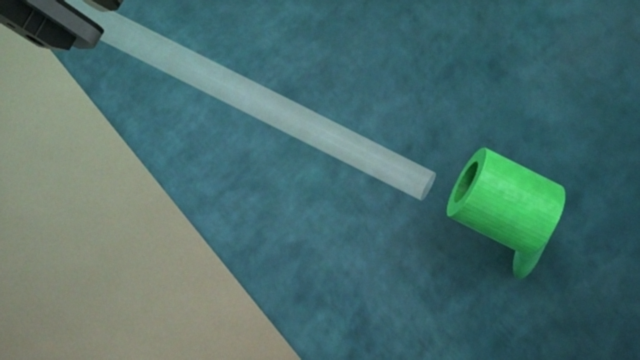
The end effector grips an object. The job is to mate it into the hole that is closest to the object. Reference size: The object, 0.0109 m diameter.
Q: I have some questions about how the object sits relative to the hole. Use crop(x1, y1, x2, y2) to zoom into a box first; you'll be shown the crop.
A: crop(300, 110, 500, 310)
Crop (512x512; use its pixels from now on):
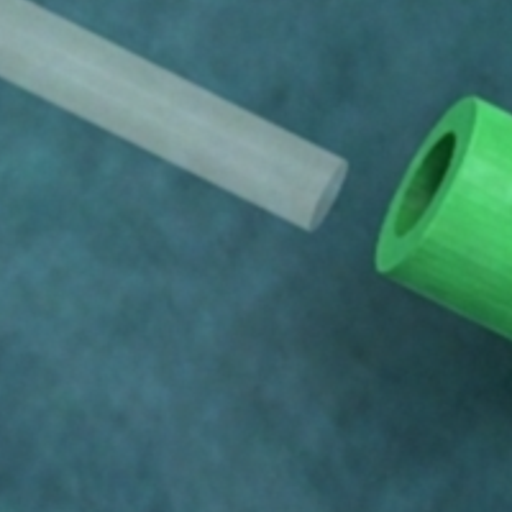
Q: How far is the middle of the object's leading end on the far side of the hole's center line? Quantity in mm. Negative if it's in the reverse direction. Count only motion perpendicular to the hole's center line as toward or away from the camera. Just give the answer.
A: -5.1
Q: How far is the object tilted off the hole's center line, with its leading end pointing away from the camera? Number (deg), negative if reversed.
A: 0
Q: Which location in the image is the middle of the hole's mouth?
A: [424, 184]
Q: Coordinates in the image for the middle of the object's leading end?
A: [328, 196]
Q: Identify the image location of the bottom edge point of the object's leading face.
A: [309, 232]
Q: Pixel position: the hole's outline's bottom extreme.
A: [397, 236]
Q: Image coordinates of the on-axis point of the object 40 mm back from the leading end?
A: [66, 64]
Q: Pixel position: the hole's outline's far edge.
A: [412, 179]
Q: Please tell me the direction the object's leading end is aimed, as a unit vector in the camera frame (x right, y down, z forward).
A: [0.89, 0.45, 0.02]
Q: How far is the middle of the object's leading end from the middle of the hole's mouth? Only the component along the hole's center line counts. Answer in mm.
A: 12.1 mm
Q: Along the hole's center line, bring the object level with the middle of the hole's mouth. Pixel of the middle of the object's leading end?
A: [407, 235]
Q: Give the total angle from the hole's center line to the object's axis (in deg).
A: 0°
